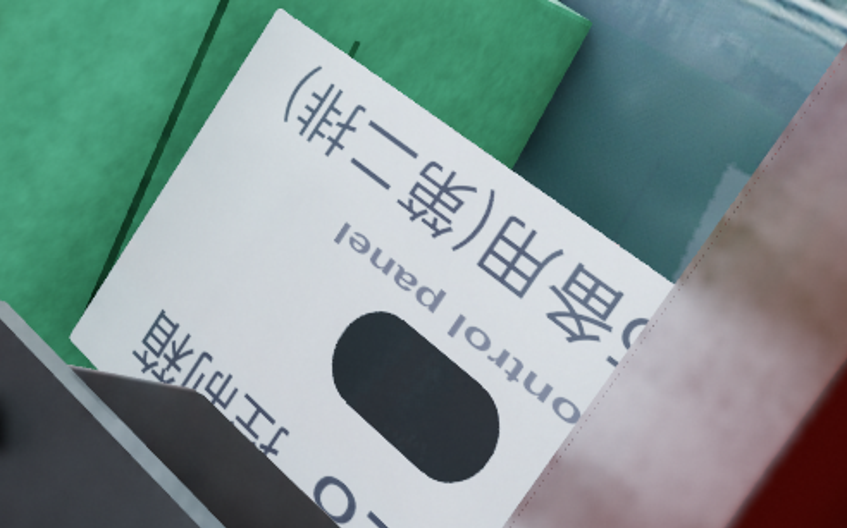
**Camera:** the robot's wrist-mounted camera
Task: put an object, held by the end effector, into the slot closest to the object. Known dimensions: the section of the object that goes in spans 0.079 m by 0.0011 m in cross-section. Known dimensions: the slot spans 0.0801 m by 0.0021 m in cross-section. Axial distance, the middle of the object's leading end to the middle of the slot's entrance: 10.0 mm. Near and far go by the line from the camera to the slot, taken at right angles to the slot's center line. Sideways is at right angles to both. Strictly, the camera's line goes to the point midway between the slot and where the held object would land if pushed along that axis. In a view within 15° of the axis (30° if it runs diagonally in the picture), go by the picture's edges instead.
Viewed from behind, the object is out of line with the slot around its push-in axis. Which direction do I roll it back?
Counterclockwise
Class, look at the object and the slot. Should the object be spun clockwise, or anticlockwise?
anticlockwise
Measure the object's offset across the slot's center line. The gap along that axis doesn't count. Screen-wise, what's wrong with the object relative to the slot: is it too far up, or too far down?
It's too far up on the screen.
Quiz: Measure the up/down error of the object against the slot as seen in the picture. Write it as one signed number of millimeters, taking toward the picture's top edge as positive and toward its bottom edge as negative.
+2.8 mm
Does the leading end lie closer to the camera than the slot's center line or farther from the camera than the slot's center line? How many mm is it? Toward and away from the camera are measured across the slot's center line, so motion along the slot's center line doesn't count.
closer, 5.1 mm
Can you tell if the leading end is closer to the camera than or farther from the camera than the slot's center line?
closer
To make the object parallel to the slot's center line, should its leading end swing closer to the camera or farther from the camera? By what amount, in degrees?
closer, 1 degree
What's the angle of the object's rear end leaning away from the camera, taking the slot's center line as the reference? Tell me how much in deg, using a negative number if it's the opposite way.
-1
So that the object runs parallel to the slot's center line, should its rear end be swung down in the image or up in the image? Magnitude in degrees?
down, 1 degree
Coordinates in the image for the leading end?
(172, 176)
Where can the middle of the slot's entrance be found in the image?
(149, 173)
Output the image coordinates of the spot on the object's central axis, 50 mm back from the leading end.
(328, 313)
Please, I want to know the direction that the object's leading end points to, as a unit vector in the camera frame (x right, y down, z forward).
[-0.71, -0.56, 0.43]
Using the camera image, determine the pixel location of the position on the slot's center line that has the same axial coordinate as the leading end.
(176, 198)
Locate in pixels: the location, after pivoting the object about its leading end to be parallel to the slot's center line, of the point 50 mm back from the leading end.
(328, 317)
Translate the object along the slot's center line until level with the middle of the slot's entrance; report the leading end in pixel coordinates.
(144, 150)
